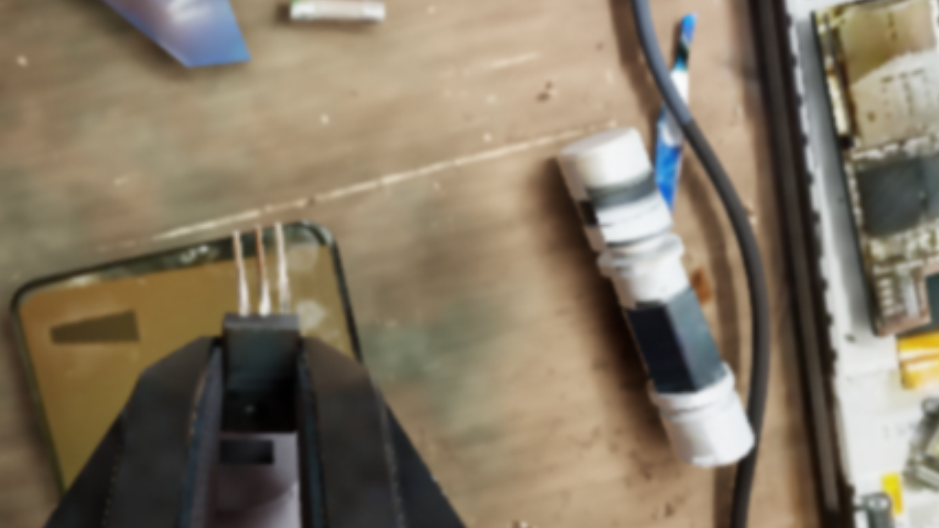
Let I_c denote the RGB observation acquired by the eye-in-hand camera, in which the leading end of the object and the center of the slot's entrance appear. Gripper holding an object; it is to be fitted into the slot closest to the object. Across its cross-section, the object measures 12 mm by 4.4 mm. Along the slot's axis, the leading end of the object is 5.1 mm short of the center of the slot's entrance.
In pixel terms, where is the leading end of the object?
[255, 424]
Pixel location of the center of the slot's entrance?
[231, 451]
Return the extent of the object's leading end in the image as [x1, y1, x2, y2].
[214, 414, 296, 434]
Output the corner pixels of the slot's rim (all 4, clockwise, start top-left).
[190, 438], [273, 440], [274, 464], [187, 463]
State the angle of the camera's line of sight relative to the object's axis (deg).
55
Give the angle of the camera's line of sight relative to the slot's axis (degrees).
47
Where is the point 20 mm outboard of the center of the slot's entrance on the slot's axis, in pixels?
[231, 341]
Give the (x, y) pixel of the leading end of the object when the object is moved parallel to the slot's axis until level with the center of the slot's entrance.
[255, 450]
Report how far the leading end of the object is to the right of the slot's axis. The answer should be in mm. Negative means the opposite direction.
3.6
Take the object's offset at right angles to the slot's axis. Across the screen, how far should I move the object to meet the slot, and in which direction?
3.6 mm to the left
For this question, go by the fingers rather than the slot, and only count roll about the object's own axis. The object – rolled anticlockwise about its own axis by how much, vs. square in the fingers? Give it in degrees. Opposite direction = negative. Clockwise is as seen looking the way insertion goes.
-1
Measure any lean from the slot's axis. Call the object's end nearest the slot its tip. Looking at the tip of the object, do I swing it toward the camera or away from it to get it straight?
Away
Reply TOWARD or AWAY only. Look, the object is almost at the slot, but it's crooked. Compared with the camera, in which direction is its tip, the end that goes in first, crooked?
TOWARD
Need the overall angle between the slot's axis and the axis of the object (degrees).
7
